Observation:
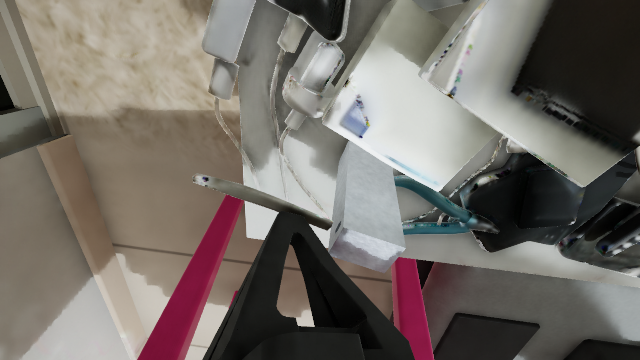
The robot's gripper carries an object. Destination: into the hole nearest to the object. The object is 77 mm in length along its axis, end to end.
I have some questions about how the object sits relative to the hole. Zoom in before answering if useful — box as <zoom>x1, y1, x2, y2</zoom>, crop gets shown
<zoom>280, 180, 380, 280</zoom>
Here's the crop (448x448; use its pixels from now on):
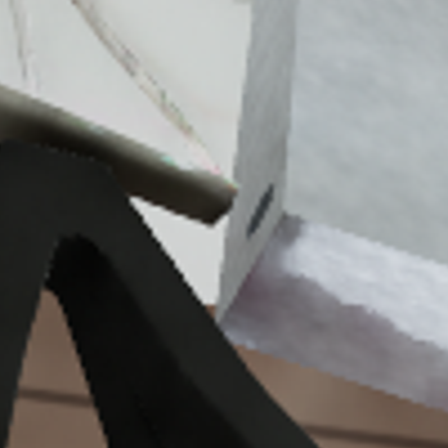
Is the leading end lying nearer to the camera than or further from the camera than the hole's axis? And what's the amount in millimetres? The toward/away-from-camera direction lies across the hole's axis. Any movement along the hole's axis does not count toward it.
Can't tell exactly from this view: probably between 1.0 mm nearer and 10.0 mm further. I'd look again from closer, or from another side.
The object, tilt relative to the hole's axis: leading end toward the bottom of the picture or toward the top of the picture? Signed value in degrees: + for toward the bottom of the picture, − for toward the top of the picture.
+2
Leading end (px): (231, 207)
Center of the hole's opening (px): (260, 211)
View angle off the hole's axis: 78 deg
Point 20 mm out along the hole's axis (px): (105, 159)
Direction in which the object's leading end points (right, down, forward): [0.92, 0.36, 0.17]
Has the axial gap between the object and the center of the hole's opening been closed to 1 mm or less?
No
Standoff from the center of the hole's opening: 3.2 mm
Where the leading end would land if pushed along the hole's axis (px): (255, 216)
